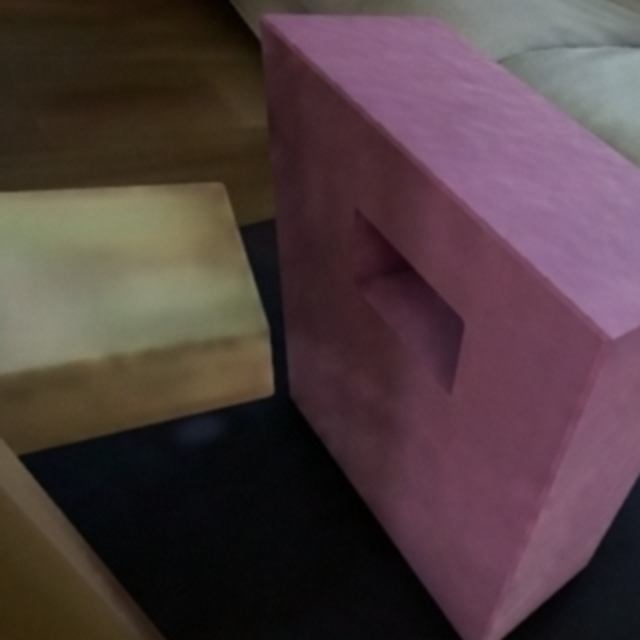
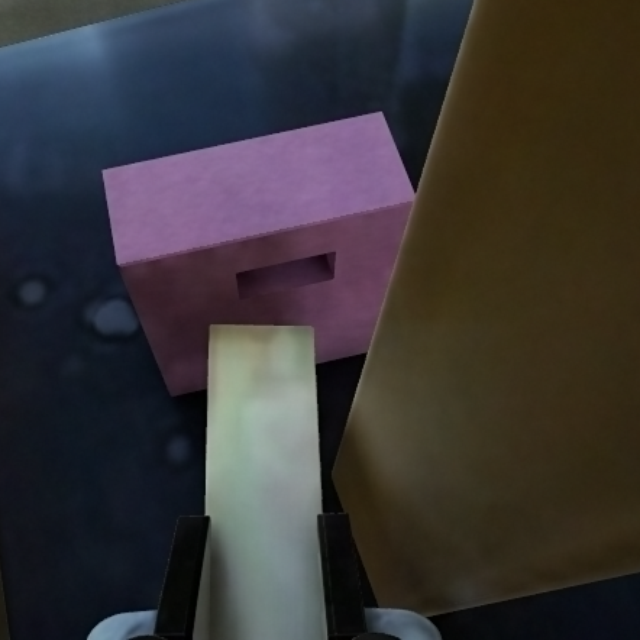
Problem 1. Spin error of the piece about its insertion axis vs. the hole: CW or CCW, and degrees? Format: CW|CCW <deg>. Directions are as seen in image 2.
CW 6
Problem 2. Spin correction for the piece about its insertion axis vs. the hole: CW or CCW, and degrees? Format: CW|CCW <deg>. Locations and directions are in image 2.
CCW 6
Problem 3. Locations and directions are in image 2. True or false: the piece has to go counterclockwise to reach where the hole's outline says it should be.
True.
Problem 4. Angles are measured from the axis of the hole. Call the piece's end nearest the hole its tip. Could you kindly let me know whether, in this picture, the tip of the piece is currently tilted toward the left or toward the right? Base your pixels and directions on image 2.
The tip is tilted toward the right.
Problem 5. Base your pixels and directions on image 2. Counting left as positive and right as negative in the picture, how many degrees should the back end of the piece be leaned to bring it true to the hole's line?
-12°
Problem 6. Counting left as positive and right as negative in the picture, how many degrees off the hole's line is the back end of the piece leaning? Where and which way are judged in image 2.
12°
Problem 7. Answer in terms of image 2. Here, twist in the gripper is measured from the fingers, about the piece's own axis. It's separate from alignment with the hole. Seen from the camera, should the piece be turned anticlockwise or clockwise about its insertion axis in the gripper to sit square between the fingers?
Anticlockwise
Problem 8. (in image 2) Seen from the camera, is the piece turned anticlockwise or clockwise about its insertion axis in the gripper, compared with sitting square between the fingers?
Clockwise
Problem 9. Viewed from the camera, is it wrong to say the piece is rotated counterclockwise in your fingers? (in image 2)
Yes
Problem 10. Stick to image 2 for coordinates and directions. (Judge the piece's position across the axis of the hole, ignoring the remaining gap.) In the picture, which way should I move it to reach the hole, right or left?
right
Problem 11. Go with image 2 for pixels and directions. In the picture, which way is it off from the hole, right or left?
left
